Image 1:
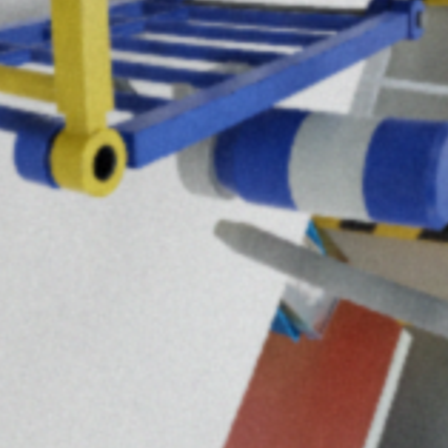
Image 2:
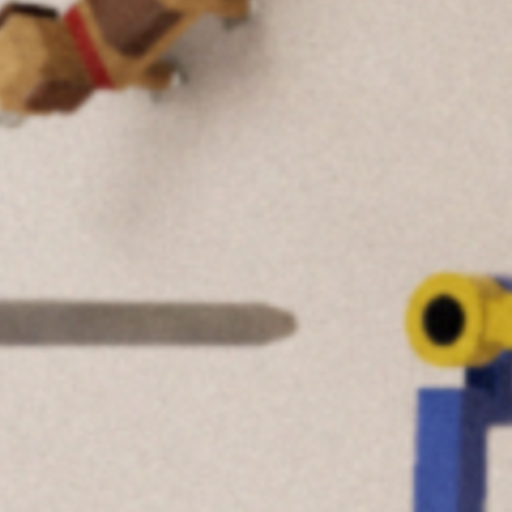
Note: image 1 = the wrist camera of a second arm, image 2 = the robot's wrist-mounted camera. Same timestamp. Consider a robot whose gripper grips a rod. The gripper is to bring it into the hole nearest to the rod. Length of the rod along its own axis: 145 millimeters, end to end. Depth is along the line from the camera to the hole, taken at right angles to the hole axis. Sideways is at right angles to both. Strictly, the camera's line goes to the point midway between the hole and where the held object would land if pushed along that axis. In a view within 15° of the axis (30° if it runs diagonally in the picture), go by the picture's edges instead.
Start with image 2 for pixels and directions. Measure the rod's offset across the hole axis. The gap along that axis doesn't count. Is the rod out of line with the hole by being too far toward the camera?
No

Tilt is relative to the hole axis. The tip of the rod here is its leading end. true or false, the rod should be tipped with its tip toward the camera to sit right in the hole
false
